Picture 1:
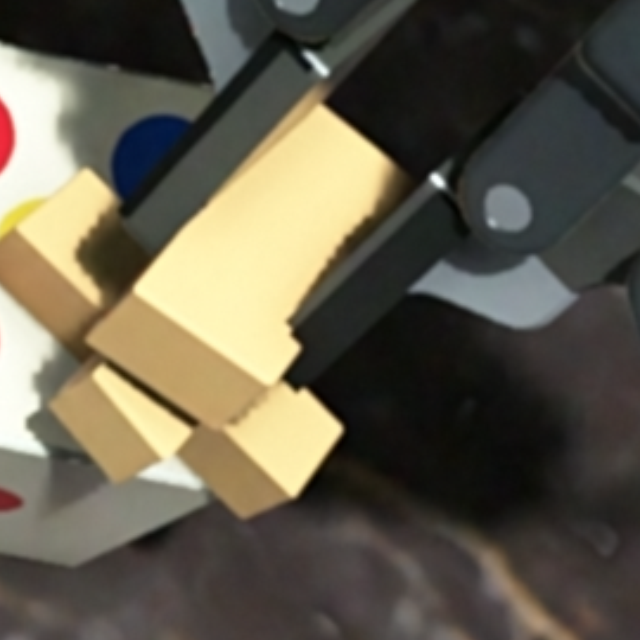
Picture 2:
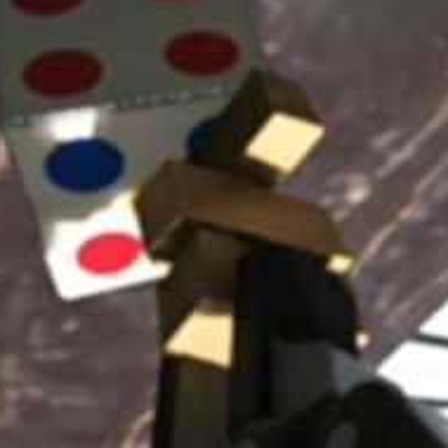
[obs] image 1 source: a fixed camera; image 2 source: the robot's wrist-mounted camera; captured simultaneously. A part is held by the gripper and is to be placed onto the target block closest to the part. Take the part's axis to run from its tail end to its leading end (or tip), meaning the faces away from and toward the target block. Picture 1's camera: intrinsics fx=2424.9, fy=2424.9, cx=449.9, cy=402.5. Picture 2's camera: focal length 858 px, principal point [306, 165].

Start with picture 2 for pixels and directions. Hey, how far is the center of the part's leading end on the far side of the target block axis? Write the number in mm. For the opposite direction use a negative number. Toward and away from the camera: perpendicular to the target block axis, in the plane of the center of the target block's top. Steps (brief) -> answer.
Picture 2: leading end at [257, 280], target block at [254, 260]
Picture 1: leading end at [228, 286], target block at [238, 299]
Let g be the gap along the axis, d the offset away from picture 2's camera, and s the offset to the right in picture 2
s ≈ -0.8 mm
In picture 2 it looks 3.7 mm out along the axis: 0.8 g + 0.6 d = 3.7
In picture 1 it looks -0.1 mm out along the axis: 0.5 g - 0.76 d - 0.42 s = -0.1
Solving: g = 2.8 mm, d = 2.4 mm
So: 2.4
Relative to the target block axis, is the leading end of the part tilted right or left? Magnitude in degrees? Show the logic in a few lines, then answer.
Leading end at [257, 280]
10 mm back along its center line: [265, 325]
If it were straight, that would be at [272, 323]
The difference has a component of 7.0 px left
At about 5.54 px/mm, that's 7.0 / 5.54 = 1.3 mm
Its tail end leans asin(1.3 / 10) = 7° that way, so its leading end points right
So: right, 7 deg
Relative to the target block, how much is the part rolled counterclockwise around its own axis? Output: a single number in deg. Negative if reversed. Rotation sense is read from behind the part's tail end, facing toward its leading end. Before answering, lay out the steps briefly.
Across its leading end, its midline runs from [172, 257] to [332, 300]
Matched to the target block, that would run from [175, 254] to [329, 303]
So it's rolled about 3° counterclockwise
So: 3
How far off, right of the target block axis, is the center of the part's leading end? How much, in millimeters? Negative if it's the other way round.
-0.8
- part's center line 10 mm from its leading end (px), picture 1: [265, 251]
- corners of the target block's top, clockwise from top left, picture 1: [303, 149], [377, 228], [169, 460], [87, 378]
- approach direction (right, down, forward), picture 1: [-0.50, 0.23, 0.84]
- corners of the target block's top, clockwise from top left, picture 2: [181, 212], [354, 260], [315, 300], [142, 260]
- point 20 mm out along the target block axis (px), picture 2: [285, 347]
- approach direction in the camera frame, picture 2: [-0.31, -0.68, 0.66]
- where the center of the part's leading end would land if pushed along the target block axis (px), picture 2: [253, 269]
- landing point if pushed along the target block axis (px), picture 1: [218, 293]
